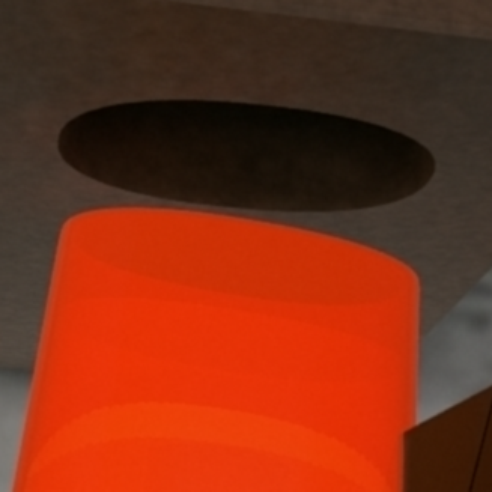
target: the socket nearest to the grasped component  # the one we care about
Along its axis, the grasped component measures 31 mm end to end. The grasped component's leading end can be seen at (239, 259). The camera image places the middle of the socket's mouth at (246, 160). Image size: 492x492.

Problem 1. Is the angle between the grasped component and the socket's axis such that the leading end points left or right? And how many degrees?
Right, 5°

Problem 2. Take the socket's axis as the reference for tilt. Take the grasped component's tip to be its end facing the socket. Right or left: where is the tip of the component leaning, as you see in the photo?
right

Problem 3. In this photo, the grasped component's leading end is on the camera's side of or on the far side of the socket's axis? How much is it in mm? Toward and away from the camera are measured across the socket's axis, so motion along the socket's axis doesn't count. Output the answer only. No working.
Far side, 3.0 mm

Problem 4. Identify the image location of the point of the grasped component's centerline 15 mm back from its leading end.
(216, 472)

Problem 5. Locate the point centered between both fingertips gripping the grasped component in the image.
(229, 391)

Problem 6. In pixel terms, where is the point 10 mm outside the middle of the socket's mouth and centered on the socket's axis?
(244, 289)

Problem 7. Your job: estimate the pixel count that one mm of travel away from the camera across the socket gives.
6.4

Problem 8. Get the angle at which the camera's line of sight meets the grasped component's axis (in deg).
67°

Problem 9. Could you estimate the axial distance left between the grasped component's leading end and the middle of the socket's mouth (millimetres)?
6.5 mm

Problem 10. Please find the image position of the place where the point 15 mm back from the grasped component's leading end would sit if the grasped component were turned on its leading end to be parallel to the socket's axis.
(235, 473)

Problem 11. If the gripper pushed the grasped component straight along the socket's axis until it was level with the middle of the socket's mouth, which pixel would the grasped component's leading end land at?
(240, 179)
